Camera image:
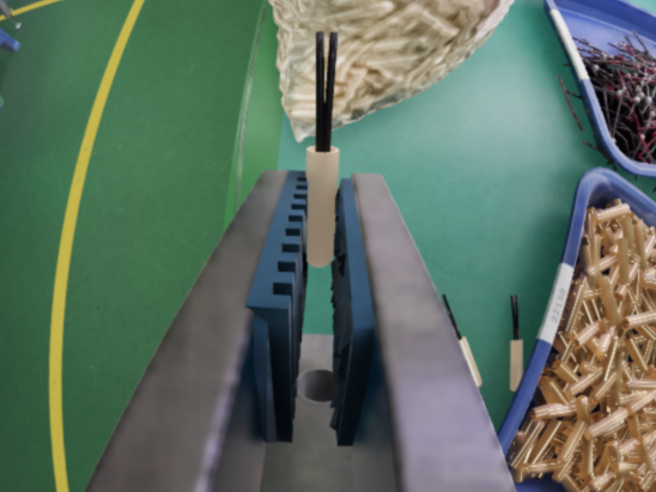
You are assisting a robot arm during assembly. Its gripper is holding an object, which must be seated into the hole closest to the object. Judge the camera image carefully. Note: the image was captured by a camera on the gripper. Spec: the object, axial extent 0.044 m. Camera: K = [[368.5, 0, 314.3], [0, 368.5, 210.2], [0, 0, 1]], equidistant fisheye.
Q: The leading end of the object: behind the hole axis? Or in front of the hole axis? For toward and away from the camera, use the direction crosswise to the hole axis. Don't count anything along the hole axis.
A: Behind
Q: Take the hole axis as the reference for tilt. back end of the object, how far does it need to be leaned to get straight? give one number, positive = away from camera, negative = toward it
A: +6°
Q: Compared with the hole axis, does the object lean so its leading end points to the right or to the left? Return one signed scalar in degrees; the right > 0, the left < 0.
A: 1
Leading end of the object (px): [318, 262]
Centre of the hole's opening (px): [321, 385]
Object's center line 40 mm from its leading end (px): [326, 52]
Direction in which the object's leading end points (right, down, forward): [-0.03, 0.92, 0.39]
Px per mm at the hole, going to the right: 4.2
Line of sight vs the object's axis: 59°
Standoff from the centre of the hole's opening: 31.2 mm
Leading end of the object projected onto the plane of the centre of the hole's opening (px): [311, 378]
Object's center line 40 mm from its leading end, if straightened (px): [329, 54]
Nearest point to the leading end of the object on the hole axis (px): [330, 268]
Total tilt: 6°
